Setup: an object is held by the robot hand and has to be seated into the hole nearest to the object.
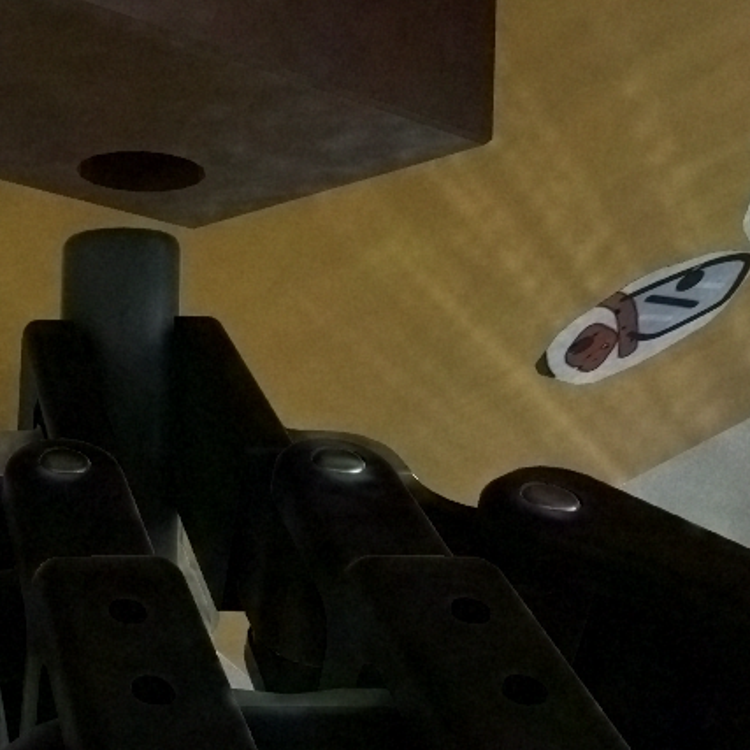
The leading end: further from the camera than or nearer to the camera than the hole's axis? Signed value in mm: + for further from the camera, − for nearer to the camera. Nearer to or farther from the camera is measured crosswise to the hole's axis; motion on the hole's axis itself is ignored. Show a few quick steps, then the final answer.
Leading end at [121, 236], hole at [140, 172]
Gap along the axis ≈ 9.2 mm
Pushed straight in, it lands at [126, 171]
Its miss has a component of 0.8 px nearer to the camera
Scale that way ≈ 2.33 px/mm
Offset = 0.8 / 2.33 = 0.3 mm
=> -0.3

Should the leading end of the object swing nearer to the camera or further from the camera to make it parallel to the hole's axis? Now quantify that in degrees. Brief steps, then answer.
If it were straight, the object would be seen about 75° from end-on
It's seen about 79° from end-on
Its back end leans 79 - 75 = 4° further from the camera, so its leading end points nearer to the camera
=> further, 4°

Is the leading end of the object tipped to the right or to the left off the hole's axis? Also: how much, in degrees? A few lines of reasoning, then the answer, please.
Leading end at [121, 236]
20 mm back along its center line: [119, 383]
If it were straight, that would be at [110, 382]
The difference has a component of 9.4 px to the right
At about 7.62 px/mm, that's 9.4 / 7.62 = 1.2 mm
Its back end leans asin(1.2 / 20) = 3° that way, so its leading end points to the left
=> left, 3°
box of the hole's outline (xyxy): [75, 151, 205, 191]
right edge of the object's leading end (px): [181, 236]
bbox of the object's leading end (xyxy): [62, 224, 181, 247]
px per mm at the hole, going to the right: 7.5
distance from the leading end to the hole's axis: 1.9 mm
